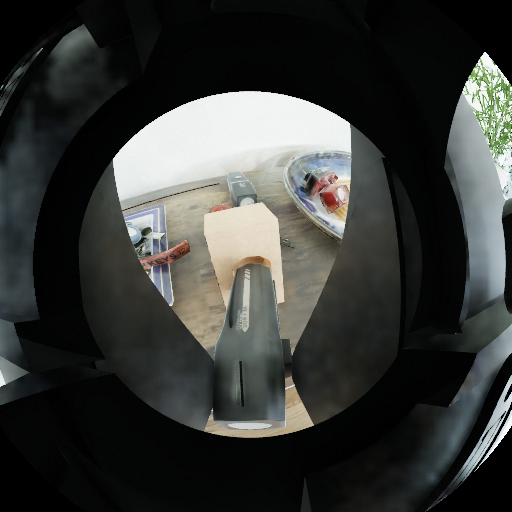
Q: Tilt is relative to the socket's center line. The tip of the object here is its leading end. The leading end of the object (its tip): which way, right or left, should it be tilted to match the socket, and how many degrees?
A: Left, 13°
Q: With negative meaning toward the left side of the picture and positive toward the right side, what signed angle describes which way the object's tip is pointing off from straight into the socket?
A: +13°
